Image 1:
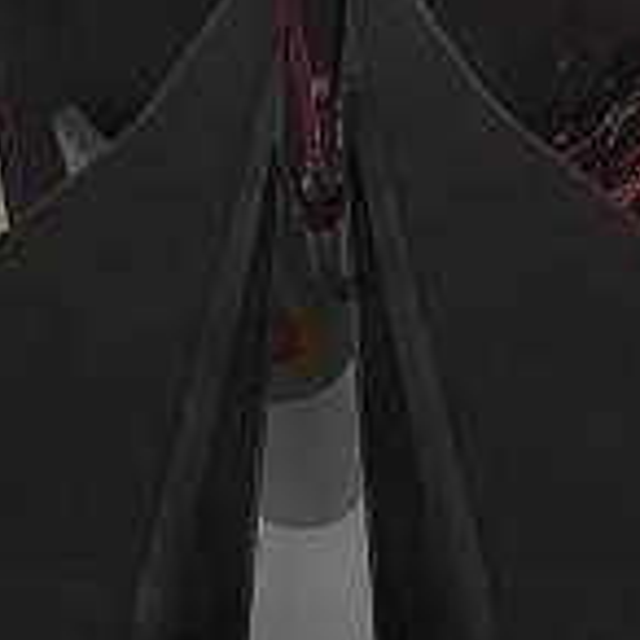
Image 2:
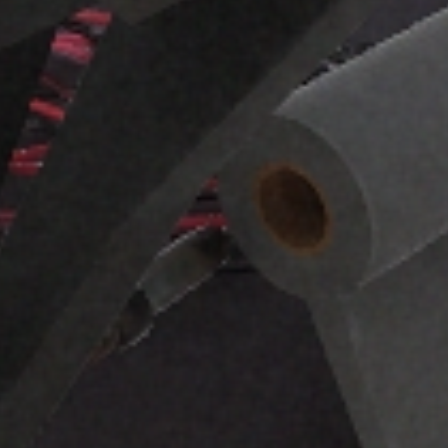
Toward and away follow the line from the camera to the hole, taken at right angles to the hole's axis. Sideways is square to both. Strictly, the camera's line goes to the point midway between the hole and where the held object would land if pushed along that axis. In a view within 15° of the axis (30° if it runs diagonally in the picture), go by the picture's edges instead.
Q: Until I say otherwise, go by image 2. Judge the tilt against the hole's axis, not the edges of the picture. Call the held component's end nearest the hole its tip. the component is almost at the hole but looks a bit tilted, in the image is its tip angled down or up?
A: its tip is angled up.
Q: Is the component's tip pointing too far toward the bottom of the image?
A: No
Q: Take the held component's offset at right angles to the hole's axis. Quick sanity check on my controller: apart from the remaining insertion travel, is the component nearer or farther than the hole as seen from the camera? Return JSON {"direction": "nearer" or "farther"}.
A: {"direction": "farther"}
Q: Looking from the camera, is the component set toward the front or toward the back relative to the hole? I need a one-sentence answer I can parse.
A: It is set toward the back.
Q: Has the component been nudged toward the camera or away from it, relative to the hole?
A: Away from it
